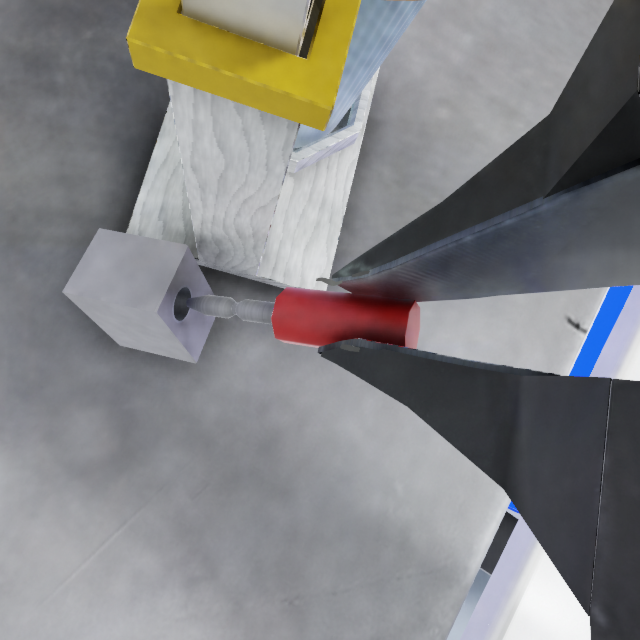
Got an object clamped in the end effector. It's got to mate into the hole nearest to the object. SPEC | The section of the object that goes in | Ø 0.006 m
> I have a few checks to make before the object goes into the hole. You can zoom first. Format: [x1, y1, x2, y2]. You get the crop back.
[140, 230, 260, 350]
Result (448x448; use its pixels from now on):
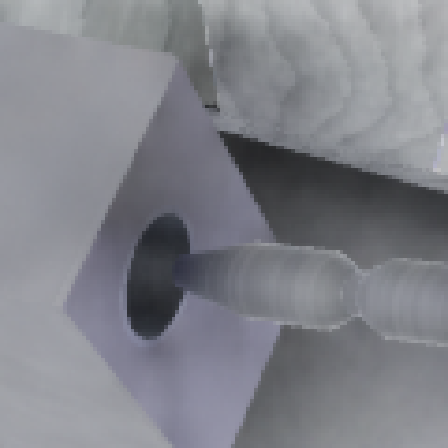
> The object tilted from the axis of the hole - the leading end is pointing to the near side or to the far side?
Far side
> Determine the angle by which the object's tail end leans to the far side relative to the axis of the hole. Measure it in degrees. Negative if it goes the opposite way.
-13
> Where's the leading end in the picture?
(181, 271)
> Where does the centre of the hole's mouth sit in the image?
(159, 276)
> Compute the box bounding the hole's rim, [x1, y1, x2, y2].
[125, 213, 190, 338]
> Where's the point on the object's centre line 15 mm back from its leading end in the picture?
(340, 291)
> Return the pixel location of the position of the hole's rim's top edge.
(173, 213)
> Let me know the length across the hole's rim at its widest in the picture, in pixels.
129
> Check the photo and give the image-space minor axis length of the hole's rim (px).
59
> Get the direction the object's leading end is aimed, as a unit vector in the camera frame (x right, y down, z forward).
[-0.91, -0.12, 0.40]
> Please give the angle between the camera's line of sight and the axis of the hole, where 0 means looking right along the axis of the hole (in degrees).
63
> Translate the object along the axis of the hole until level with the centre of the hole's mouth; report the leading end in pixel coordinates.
(161, 267)
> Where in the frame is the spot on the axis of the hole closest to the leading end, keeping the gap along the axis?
(179, 280)
